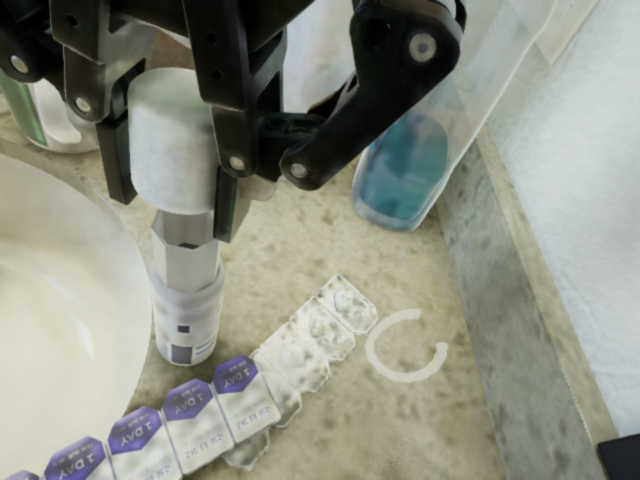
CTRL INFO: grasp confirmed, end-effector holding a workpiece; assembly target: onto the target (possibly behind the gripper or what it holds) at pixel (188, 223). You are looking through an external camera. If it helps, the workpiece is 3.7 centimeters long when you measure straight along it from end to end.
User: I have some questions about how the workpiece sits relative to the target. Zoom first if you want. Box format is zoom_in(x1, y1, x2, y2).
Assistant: zoom_in(70, 40, 330, 300)
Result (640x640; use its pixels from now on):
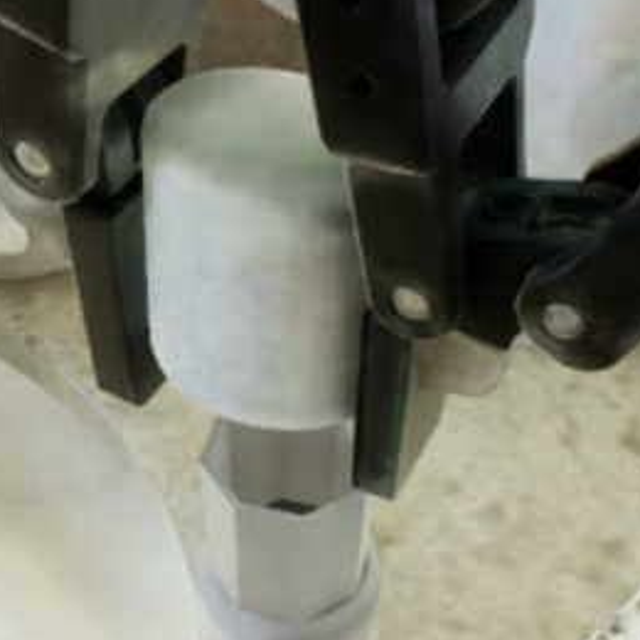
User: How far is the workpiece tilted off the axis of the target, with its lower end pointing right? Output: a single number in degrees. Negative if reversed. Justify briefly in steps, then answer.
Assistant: Lower end at x=278, y=352
30 mm back along its center line: x=289, y=180
If it were straight, that would be at x=278, y=190
The difference has a component of 10.7 px right
At about 8.15 px/mm, that's 10.7 / 8.15 = 1.3 mm
Its tail end leans asin(1.3 / 30) = 2° that way, so its lower end points left
Answer: -2
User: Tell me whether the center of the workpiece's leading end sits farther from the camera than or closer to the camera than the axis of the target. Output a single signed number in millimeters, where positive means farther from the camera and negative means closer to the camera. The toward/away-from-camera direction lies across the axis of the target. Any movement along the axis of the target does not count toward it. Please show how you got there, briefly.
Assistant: Lower end at x=278, y=352, target at x=292, y=451
Gap along the axis ≈ 28.3 mm
Pushed straight on, it lands at x=278, y=468
Its miss has a component of 17.0 px closer to the camera
Scale that way ≈ 4.59 px/mm
Offset = 17.0 / 4.59 = 3.7 mm
Answer: -3.7
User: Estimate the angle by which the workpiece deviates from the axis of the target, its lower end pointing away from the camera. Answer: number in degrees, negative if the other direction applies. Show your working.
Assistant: If it were straight, the workpiece would be seen about 44° from end-on
It's seen about 48° from end-on
Its tail end leans 48 - 44 = 4° farther from the camera, so its lower end points closer to the camera
Answer: -4
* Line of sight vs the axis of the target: 39°
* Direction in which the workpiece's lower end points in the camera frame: [-0.27, 0.65, 0.71]
